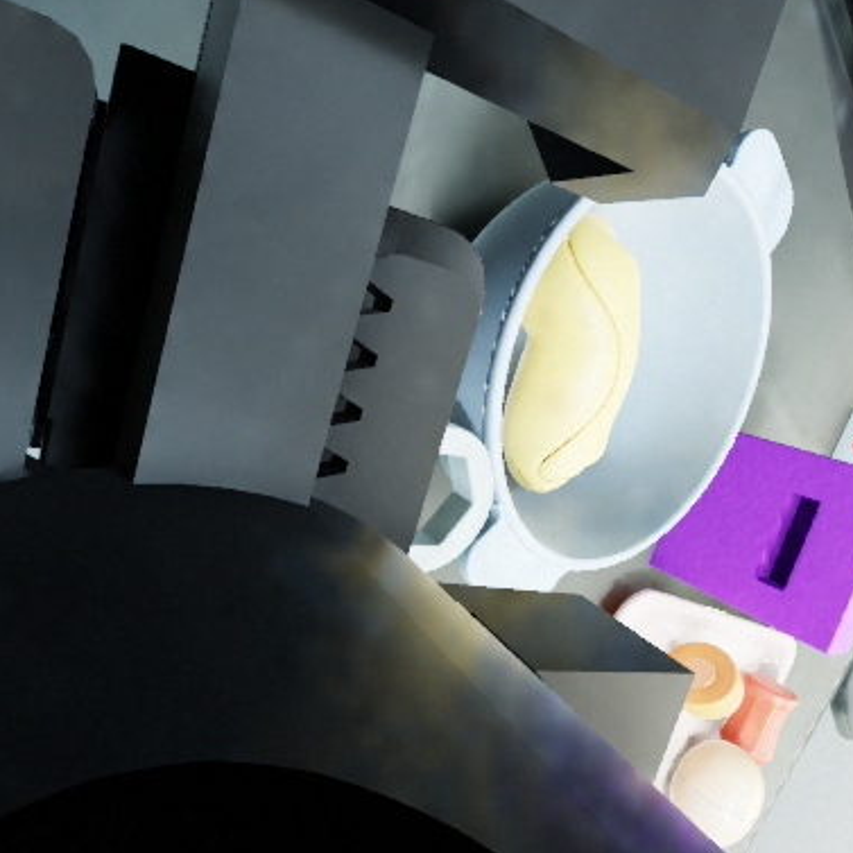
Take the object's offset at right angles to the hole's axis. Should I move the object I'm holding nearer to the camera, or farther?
I should move it nearer.

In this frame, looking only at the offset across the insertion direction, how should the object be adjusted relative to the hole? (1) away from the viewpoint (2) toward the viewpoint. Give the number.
2

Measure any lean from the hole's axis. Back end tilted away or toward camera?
away

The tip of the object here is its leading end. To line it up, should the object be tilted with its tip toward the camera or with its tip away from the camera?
Tilt it 4° with its tip away from the camera.
